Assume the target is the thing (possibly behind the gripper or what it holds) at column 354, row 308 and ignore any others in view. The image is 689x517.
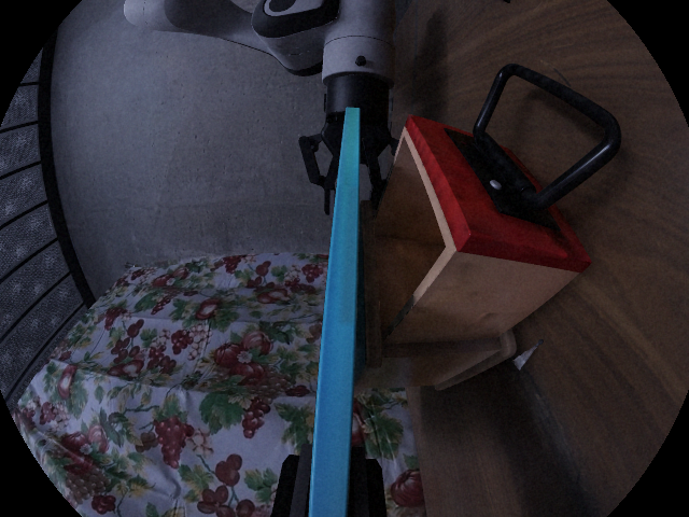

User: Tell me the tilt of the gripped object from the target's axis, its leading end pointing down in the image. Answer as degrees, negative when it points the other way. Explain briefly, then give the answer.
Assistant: Leading end at (348, 306)
10 mm back along its center line: (336, 305)
If it were straight, that would be at (336, 305)
The difference has a component of 0.3 px up in the image
At about 1.18 px/mm, that's 0.3 / 1.18 = 0.3 mm
Its back end leans asin(0.3 / 10) = 2° that way, so its leading end points down in the image
Answer: 2

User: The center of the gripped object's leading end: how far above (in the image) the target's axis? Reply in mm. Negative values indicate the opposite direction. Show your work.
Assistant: Leading end at (348, 306), target at (354, 308)
Gap along the axis ≈ 7.7 mm
Pushed straight on, it lands at (357, 306)
Its miss has a component of 2.3 px up in the image
Scale that way ≈ 1.1 px/mm
Offset = 2.3 / 1.1 = 2.1 mm
Answer: 2.1

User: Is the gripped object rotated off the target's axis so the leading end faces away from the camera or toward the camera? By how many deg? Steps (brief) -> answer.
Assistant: If it were straight, the gripped object would be seen about 87° from end-on
It's seen about 88° from end-on
Its back end leans 88 - 87 = 1° away from the camera, so its leading end points toward the camera
Answer: toward, 1°

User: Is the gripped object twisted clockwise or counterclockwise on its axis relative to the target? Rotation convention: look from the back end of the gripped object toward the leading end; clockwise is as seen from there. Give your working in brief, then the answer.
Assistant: Across its leading end, its midline runs from (339, 478) to (353, 193)
Matched to the target, that would run from (339, 480) to (352, 199)
So it's rolled about 4° clockwise
Answer: clockwise

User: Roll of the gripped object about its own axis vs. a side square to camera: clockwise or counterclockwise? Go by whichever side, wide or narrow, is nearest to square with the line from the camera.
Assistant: counterclockwise
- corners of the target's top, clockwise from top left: (360, 197), (365, 365), (348, 395), (349, 284)
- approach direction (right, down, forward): [1.00, 0.04, 0.03]
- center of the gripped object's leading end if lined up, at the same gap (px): (346, 308)
